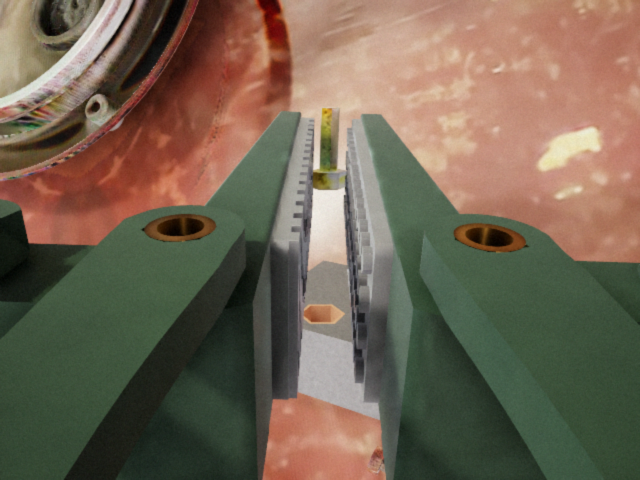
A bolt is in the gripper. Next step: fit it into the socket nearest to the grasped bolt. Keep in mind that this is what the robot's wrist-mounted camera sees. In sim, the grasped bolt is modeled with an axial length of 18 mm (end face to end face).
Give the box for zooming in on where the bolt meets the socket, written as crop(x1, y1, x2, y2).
crop(150, 20, 470, 340)
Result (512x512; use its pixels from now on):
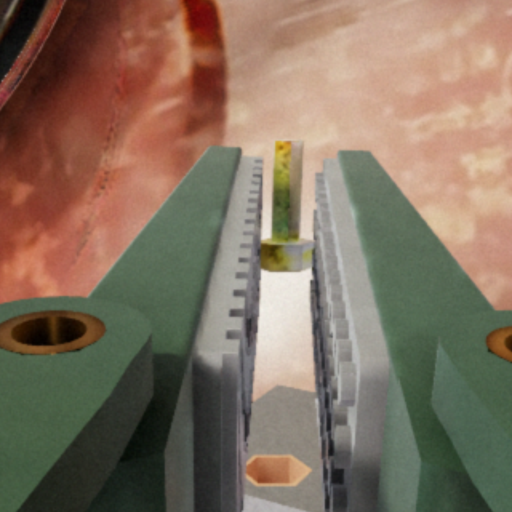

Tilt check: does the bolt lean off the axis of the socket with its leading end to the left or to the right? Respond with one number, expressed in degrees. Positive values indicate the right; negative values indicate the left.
0

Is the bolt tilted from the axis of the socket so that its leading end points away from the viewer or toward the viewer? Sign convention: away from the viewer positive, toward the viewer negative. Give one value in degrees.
-5

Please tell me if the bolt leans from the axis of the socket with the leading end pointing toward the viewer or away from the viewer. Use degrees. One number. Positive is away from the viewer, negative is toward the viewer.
-5

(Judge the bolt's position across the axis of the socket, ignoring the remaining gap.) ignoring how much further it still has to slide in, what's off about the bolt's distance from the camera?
it's too close

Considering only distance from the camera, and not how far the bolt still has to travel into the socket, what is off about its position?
It is too close to the camera
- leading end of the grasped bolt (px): [284, 267]
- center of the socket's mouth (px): [274, 470]
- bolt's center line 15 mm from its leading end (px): [283, 159]
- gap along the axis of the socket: 34.1 mm
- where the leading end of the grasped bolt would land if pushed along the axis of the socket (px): [286, 479]
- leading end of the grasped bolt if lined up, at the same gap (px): [271, 262]
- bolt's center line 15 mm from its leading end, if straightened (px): [283, 160]
